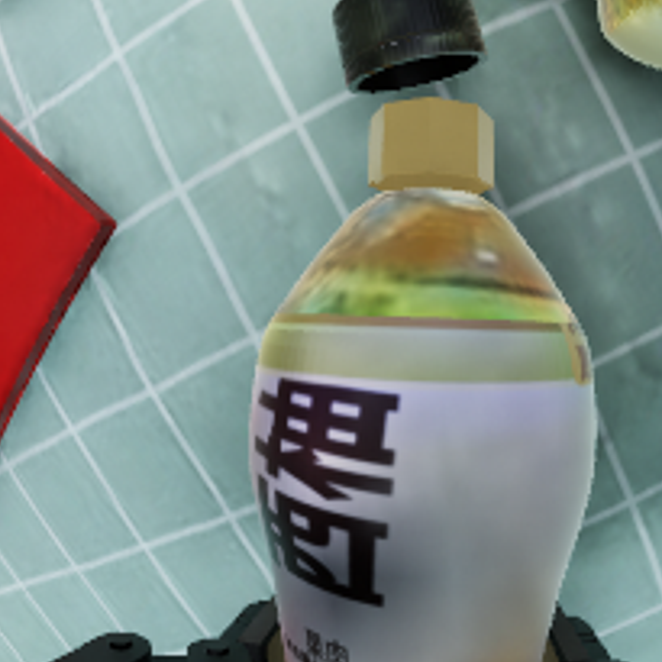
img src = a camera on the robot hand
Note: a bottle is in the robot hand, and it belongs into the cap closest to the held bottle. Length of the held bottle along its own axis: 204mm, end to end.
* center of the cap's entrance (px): [418, 73]
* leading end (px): [431, 119]
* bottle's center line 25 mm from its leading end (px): [429, 237]
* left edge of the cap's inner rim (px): [357, 88]
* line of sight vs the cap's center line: 78°
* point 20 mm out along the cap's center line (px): [439, 163]
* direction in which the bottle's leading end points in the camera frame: [0.03, -1.00, 0.03]
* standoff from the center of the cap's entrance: 10.7 mm
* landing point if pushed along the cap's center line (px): [420, 70]
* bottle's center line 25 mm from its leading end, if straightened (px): [458, 235]
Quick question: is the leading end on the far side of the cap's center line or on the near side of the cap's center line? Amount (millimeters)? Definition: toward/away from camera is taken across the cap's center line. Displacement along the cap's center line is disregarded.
Hard to tell from this view: probably between 14.0 mm to the near side and 0.0 mm. A closer look or another angle would help.
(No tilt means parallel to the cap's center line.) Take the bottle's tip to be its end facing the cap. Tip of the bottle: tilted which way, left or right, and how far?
14° to the right
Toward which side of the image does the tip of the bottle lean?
Right
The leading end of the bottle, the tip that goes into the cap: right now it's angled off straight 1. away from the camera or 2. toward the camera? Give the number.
1
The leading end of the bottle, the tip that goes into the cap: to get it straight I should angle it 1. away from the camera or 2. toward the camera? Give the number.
2
